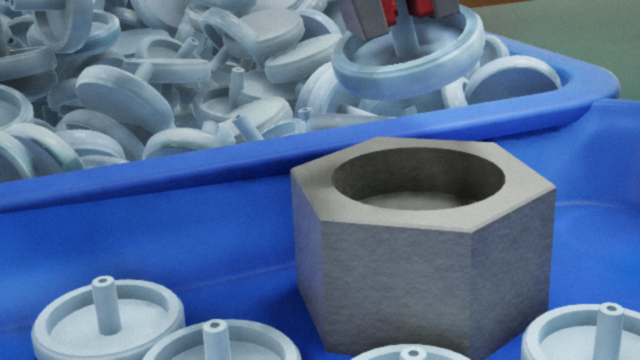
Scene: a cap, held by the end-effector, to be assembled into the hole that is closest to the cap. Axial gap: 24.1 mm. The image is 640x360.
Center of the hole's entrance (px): [417, 175]
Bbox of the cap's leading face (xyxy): [341, 29, 483, 101]
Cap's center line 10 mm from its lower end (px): [400, 20]
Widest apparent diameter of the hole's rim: 174 px
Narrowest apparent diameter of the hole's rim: 63 px
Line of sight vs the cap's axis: 64 degrees
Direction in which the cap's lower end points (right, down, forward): [0.28, 0.81, 0.52]
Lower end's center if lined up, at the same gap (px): [417, 67]
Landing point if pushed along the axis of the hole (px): [411, 170]
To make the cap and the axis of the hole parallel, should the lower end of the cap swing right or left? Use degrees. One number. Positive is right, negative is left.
-13
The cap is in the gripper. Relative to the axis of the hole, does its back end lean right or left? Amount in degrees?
Left, 13 degrees
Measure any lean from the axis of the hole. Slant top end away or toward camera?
away
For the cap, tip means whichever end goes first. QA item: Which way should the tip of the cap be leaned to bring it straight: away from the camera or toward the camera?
The tip should be leaned 13° toward the camera.
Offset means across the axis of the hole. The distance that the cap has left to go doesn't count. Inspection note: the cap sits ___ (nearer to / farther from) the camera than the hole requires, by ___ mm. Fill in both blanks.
Farther from, 4 mm
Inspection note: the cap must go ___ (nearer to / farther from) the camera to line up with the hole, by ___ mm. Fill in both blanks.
Nearer to, 4 mm
